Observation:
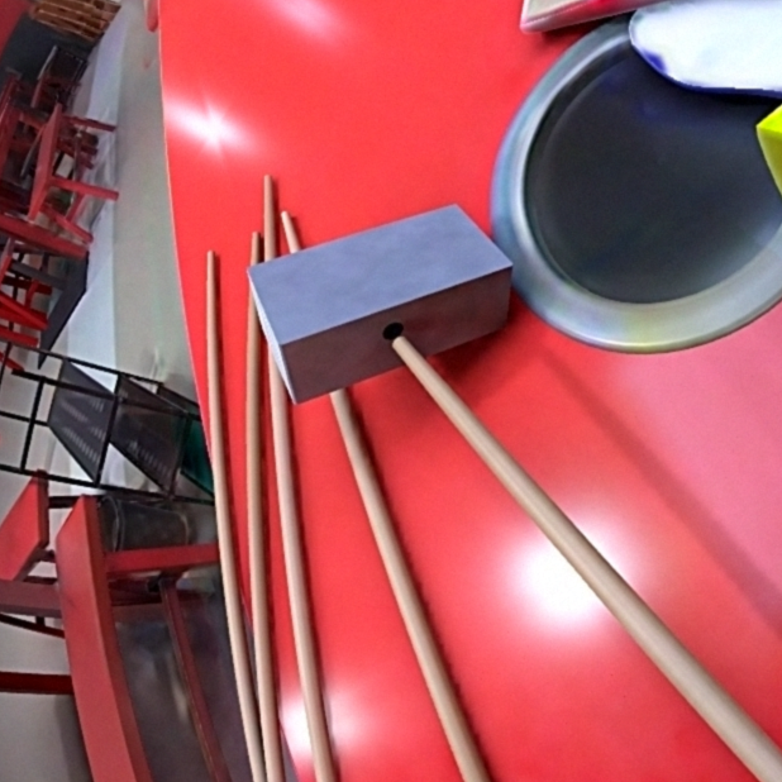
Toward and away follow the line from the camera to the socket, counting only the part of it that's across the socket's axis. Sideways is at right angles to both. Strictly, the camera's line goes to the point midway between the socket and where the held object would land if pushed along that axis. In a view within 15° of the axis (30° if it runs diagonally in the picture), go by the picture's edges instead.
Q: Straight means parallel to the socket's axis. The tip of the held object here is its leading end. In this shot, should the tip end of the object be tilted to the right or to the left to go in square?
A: It should be tilted to the right.
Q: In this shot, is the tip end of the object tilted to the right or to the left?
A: It's tilted to the left.
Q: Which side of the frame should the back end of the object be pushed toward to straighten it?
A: Left
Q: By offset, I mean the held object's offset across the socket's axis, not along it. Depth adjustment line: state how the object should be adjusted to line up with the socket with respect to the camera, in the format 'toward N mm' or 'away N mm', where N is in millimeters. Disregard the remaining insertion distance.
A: away 2.0 mm
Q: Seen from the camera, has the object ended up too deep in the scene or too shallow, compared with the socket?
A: Too shallow
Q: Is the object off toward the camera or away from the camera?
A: toward the camera
